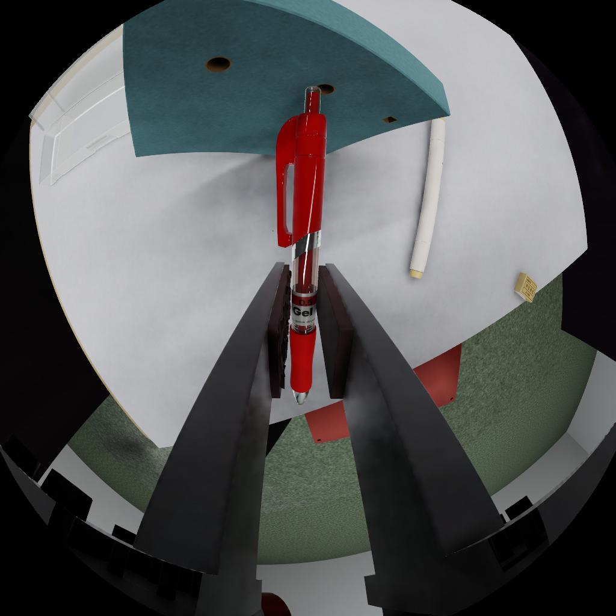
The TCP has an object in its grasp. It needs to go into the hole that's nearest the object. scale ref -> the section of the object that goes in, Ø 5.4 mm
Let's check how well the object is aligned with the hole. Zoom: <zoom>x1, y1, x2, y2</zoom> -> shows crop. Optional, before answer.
<zoom>270, 60, 380, 170</zoom>
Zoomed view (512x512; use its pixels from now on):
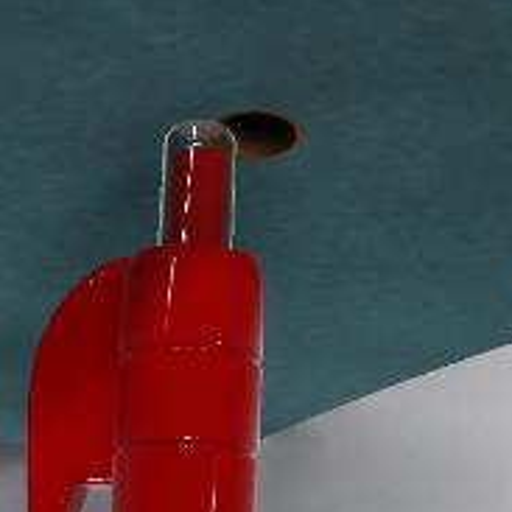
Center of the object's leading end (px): (201, 126)
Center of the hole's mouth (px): (251, 136)
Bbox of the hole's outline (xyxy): [206, 112, 297, 158]
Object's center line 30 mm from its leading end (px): (185, 481)
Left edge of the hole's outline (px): (206, 139)
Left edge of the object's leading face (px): (165, 126)
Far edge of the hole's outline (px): (252, 158)
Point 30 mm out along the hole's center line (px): (278, 458)
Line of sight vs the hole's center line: 54°
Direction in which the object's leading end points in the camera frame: [0.04, -0.87, -0.50]
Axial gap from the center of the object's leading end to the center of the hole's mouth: 1.6 mm
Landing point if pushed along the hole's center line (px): (199, 112)
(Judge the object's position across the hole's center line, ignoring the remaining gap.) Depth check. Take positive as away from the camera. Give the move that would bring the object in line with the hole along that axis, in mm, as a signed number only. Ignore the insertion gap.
+4.0
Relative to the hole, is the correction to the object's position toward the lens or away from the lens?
Away from the lens
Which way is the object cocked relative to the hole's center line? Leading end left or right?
Right
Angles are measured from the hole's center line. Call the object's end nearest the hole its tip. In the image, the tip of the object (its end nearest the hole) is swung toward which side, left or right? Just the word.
right
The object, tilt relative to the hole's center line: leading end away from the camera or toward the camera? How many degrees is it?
Toward, 12°
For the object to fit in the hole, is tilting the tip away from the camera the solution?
Yes
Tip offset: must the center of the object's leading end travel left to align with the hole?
No
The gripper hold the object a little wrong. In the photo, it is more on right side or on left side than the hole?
Left side
